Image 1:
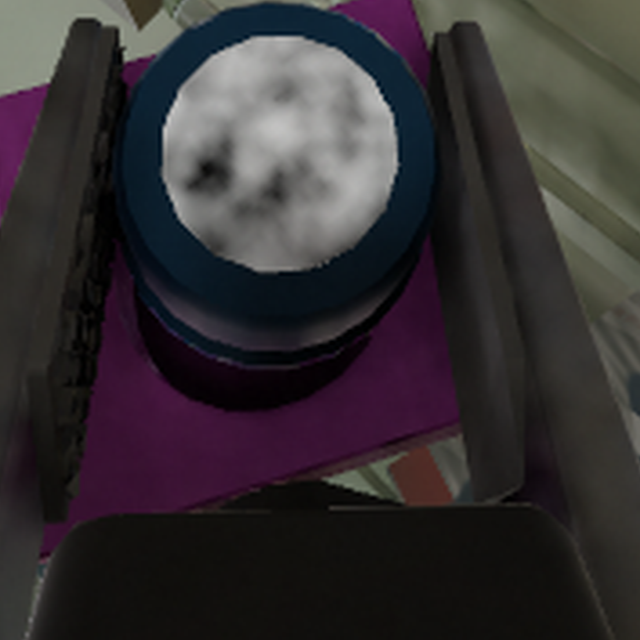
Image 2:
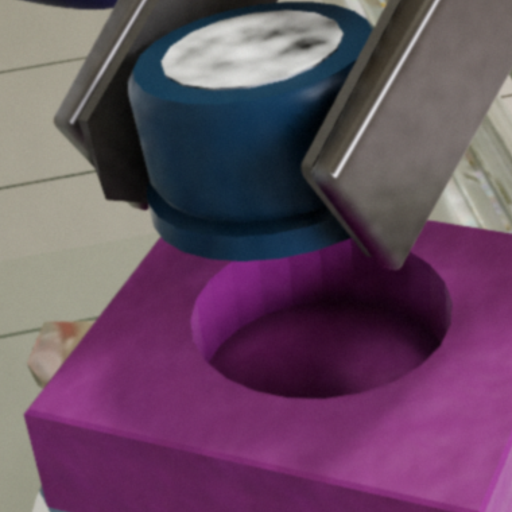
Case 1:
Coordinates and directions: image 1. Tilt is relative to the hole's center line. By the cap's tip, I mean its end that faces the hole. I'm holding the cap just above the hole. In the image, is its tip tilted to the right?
No
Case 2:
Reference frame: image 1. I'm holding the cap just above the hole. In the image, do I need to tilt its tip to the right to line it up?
Yes
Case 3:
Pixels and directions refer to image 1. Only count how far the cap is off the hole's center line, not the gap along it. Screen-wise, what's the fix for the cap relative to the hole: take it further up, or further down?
Take it further down on the screen.
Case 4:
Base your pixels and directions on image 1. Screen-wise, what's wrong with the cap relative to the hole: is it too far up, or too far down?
It's too far up on the screen.
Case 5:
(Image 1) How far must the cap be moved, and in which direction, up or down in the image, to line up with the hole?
1.3 mm down
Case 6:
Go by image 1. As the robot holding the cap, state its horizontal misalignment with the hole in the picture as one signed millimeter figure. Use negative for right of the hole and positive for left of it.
-5.3 mm
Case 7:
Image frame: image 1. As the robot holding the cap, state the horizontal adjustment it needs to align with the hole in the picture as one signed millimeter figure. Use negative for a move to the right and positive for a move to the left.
+5.3 mm
